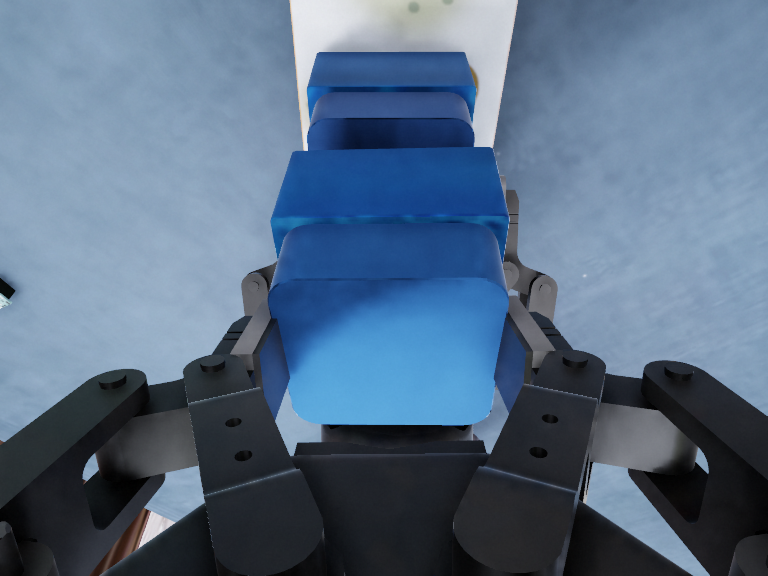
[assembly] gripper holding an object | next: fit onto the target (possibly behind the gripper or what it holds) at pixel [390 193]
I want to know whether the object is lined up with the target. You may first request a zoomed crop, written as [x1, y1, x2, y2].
[150, 0, 590, 440]
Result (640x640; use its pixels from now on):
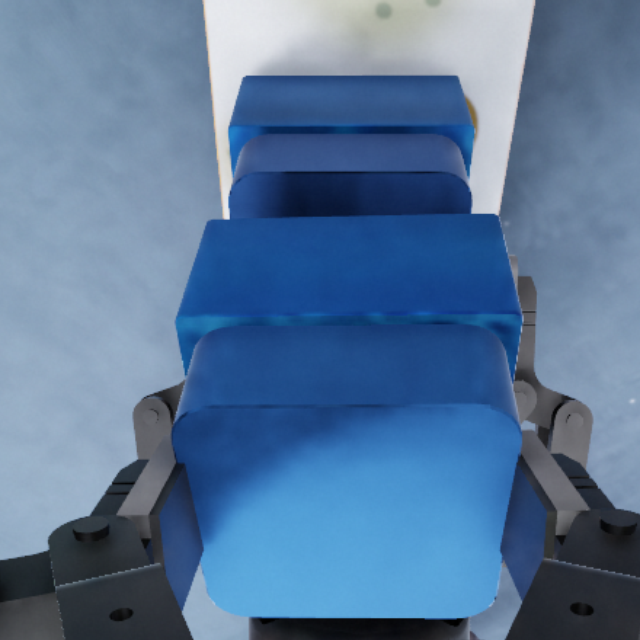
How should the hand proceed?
Move the object 1.2 mm left and 3.1 mm towards the camera. Then slide it straight on.
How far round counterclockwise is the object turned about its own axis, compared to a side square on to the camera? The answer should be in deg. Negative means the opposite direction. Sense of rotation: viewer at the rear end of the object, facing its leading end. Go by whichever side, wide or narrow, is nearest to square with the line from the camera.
2.5
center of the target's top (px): [349, 280]
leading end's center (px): [354, 337]
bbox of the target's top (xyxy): [223, 170, 477, 371]
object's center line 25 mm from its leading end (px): [352, 405]
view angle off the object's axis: 36.0°
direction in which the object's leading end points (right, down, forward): [0.03, -0.67, 0.74]
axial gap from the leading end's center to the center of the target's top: 20.7 mm
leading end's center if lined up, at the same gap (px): [349, 326]
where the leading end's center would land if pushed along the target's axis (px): [354, 291]
